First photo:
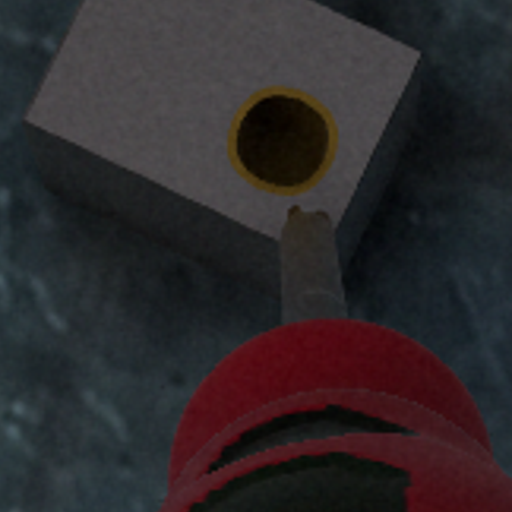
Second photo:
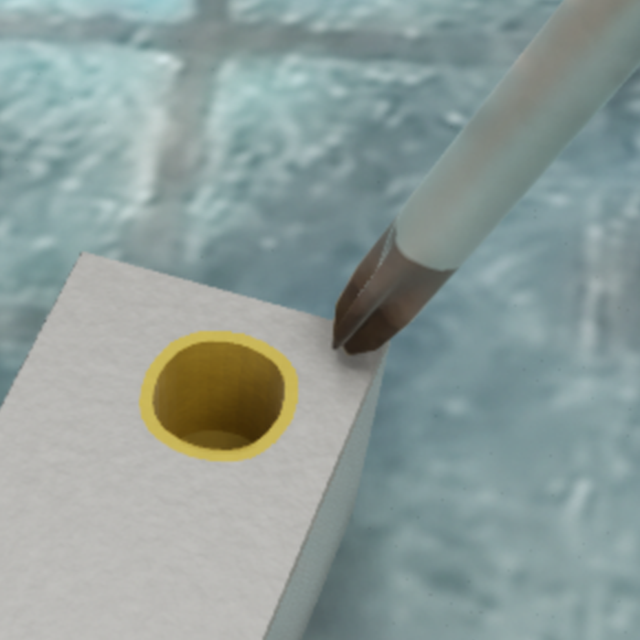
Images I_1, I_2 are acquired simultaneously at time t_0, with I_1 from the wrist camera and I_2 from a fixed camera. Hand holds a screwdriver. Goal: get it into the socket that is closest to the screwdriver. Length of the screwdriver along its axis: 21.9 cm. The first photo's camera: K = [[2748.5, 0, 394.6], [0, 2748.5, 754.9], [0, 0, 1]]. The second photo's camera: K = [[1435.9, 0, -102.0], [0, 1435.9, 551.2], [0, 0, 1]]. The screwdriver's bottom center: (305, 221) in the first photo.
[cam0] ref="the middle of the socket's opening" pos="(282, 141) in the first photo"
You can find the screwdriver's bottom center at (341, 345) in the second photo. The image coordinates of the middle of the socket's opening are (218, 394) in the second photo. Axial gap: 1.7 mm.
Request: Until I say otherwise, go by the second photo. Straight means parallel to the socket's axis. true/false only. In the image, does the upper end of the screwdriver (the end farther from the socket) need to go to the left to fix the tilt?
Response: true
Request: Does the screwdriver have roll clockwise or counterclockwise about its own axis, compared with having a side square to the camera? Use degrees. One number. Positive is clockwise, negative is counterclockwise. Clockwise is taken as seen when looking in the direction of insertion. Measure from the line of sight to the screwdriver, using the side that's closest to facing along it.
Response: -26
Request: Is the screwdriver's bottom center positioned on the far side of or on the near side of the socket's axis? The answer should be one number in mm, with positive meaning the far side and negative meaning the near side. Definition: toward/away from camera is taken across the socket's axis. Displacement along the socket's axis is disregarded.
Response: 4.3
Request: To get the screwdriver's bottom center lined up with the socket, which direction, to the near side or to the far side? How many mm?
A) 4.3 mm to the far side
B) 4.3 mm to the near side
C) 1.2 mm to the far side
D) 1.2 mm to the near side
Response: B
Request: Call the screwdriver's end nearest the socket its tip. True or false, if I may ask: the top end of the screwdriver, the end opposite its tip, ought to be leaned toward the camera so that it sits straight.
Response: True
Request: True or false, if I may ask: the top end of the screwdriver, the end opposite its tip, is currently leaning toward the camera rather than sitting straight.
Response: False
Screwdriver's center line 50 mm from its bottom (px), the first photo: (312, 295)
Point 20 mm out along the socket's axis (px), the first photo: (280, 86)
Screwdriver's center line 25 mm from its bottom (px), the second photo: (531, 118)
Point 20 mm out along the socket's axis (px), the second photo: (224, 233)
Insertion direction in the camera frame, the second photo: [0.17, 0.45, 0.88]
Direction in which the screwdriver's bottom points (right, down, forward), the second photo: [-0.22, 0.46, 0.86]
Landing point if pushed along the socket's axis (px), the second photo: (339, 357)
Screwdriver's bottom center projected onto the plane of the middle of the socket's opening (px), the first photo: (305, 225)
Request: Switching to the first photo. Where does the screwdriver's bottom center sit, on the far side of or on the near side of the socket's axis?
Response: Near side
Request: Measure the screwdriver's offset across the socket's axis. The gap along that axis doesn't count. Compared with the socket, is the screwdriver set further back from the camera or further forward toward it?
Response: Further forward
